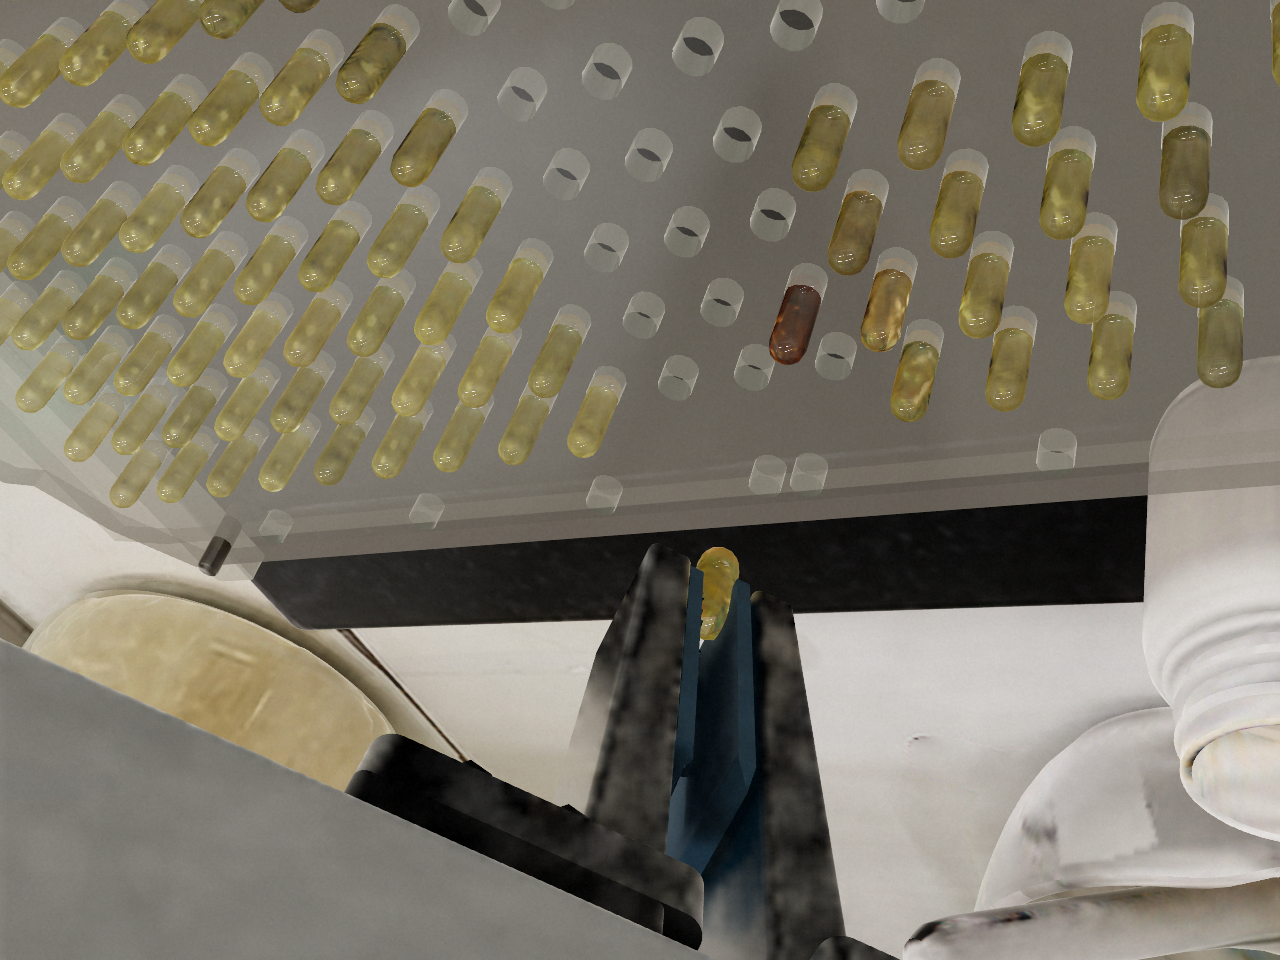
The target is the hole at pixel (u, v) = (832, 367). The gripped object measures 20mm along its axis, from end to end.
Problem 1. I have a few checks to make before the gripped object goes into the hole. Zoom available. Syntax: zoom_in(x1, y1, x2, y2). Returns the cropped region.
zoom_in(440, 200, 1110, 870)
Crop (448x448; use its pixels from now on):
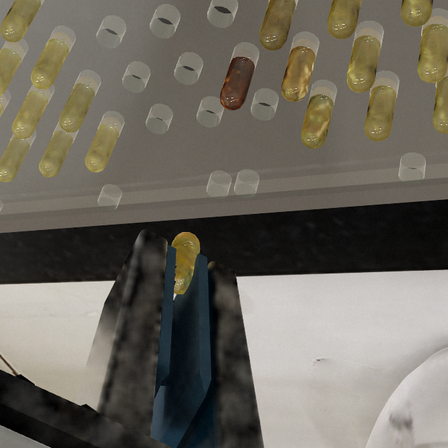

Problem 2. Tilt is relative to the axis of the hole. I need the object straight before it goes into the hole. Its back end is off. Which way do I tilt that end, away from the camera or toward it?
Away from the camera.

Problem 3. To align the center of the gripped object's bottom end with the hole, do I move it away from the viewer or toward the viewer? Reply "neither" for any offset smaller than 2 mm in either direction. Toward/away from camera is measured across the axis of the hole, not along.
Away

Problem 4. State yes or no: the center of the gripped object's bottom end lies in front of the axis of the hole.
Yes

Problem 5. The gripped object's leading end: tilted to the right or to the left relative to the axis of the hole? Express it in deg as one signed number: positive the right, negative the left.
-4
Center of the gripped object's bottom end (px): (187, 238)
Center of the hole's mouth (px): (262, 111)
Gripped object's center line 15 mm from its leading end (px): (180, 275)
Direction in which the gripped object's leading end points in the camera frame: [0.15, -0.45, 0.88]
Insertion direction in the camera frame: [0.28, -0.73, 0.62]

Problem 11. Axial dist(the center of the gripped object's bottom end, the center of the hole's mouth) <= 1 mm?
No
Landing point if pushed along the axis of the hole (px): (235, 88)
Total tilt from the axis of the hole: 24 deg
